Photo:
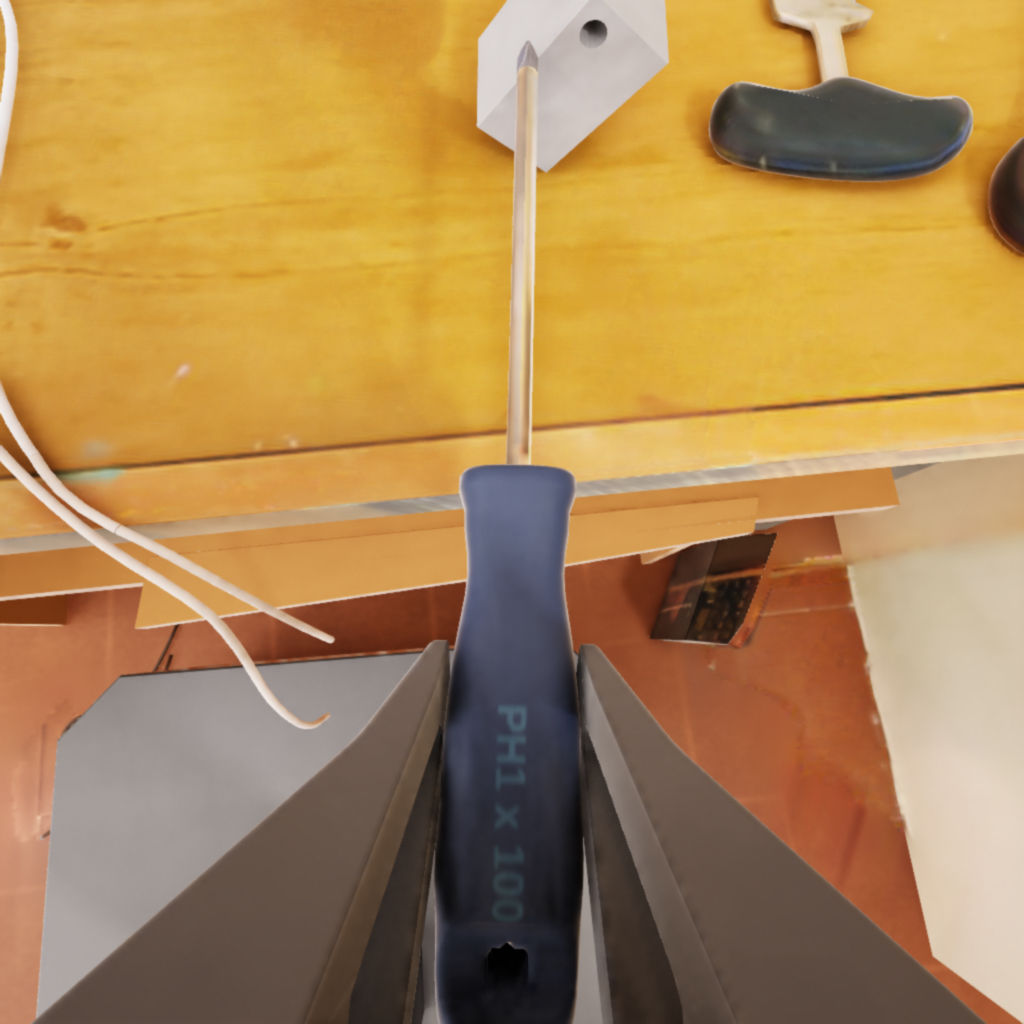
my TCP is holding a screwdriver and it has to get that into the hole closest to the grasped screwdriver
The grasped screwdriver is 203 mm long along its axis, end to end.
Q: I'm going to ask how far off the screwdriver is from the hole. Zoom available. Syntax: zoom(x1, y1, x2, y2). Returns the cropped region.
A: zoom(430, 0, 690, 260)
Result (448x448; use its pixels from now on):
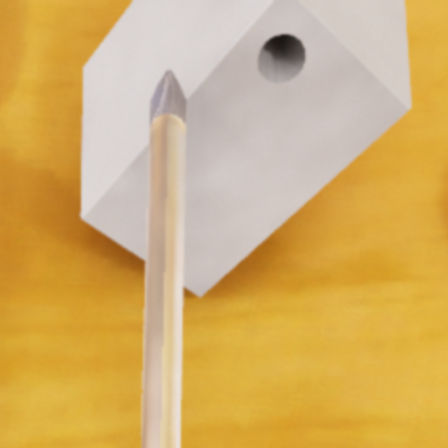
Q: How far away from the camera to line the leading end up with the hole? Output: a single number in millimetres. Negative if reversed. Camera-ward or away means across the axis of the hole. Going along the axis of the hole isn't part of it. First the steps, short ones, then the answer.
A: Leading end at (169, 71), hole at (281, 59)
Gap along the axis ≈ 2.4 mm
Pushed straight in, it lands at (169, 56)
Its miss has a component of 13.8 px towards the camera
Scale that way ≈ 7.33 px/mm
Offset = 13.8 / 7.33 = 1.9 mm
So: 1.9
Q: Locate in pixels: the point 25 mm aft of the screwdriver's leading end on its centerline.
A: (165, 226)
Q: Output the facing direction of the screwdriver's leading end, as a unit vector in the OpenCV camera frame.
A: [0.03, -0.98, 0.20]
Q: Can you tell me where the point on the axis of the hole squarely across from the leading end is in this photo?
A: (281, 73)
